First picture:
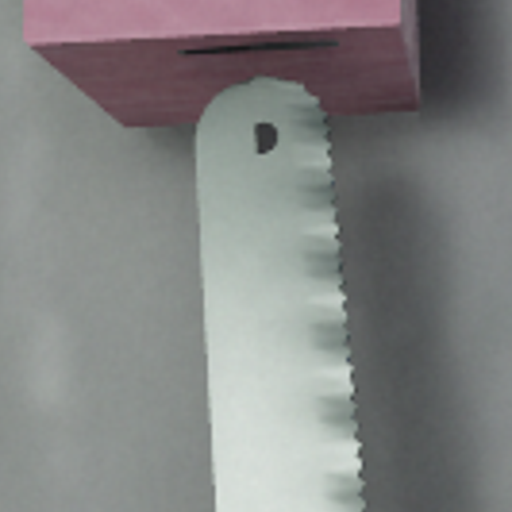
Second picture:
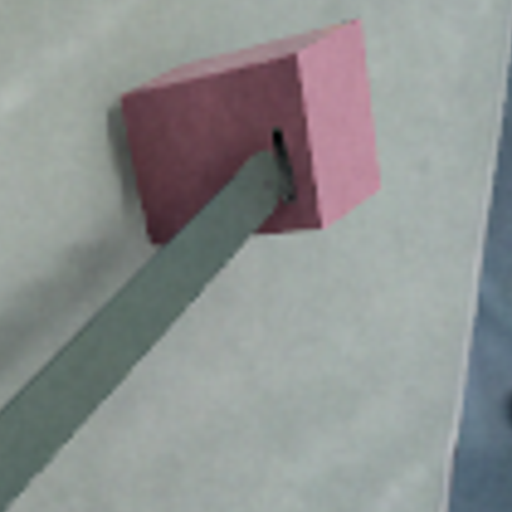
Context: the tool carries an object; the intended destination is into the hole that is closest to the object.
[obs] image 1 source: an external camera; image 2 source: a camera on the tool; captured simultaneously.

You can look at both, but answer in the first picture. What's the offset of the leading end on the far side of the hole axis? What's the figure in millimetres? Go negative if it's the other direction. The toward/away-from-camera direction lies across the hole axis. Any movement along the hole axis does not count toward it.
-0.1
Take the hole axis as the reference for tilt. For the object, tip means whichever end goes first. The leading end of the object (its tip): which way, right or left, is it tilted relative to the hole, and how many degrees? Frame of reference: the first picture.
Left, 4°
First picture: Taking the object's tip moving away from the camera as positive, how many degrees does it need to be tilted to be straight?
-8°
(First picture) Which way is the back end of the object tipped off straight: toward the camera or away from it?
The back end is tipped toward the camera.
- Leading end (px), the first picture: (258, 76)
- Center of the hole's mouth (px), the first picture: (257, 47)
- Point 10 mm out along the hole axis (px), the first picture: (258, 157)
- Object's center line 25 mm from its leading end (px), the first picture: (280, 357)
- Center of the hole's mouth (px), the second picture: (284, 165)
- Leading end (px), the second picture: (277, 170)
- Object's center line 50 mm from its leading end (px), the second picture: (158, 296)
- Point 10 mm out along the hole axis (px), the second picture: (255, 183)
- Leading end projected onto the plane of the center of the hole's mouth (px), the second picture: (285, 165)
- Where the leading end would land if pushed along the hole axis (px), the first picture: (258, 47)
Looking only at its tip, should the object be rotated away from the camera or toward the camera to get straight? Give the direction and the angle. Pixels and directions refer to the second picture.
Toward the camera, 4°
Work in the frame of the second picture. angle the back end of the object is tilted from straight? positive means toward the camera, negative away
+4°
